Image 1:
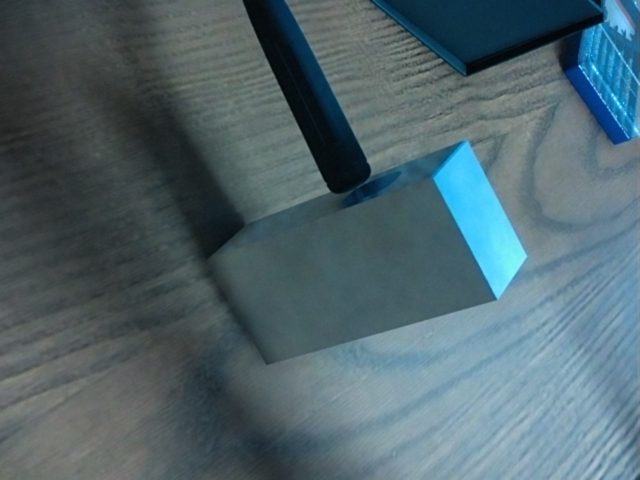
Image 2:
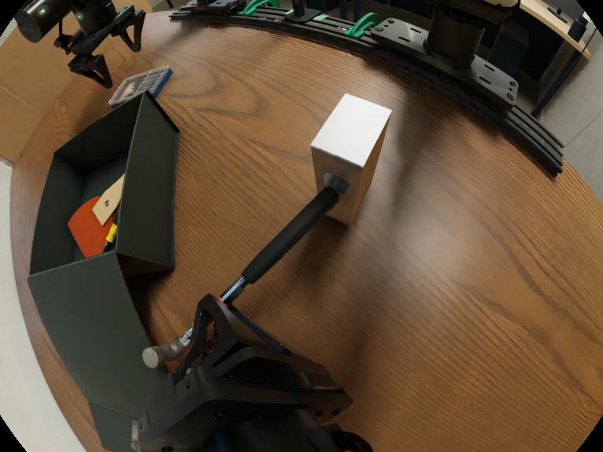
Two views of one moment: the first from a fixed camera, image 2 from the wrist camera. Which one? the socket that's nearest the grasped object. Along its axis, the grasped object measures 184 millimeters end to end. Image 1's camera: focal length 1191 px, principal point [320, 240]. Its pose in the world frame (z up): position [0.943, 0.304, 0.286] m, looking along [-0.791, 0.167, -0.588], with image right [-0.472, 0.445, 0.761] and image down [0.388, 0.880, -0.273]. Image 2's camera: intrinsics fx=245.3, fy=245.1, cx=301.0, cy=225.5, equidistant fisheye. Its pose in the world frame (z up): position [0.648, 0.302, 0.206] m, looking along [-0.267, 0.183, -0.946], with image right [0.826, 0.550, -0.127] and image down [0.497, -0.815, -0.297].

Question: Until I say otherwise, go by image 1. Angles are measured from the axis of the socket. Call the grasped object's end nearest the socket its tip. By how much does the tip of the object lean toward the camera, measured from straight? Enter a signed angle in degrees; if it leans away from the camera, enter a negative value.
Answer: 21°

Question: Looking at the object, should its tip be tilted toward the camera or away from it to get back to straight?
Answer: away

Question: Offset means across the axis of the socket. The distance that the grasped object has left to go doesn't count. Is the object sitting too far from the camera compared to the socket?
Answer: Yes

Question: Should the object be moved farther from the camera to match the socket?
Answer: No

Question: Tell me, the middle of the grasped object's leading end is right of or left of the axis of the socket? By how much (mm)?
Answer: Left, 5 mm

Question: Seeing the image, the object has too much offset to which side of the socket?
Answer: The left

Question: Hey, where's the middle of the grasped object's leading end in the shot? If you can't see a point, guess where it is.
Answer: [354, 187]

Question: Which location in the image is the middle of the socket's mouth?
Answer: [371, 187]

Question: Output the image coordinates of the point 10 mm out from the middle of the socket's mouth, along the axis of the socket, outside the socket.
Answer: [357, 161]

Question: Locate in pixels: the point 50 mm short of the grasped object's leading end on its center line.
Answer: [290, 58]

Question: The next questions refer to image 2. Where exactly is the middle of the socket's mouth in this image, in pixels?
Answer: [336, 184]

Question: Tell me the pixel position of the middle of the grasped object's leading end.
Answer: [335, 191]

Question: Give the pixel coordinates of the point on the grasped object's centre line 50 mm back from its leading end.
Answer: [280, 246]

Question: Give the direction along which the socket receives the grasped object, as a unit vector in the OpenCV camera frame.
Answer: [0.49, -0.85, 0.20]

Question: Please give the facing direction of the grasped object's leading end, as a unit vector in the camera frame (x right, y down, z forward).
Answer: [0.71, -0.70, -0.05]

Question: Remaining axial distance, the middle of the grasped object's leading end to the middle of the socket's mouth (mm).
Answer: 2 mm

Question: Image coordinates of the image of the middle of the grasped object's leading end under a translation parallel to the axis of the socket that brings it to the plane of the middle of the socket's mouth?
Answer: [337, 188]

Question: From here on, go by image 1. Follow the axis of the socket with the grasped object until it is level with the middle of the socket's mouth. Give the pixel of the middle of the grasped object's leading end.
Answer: [357, 193]

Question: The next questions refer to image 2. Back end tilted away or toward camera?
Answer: away
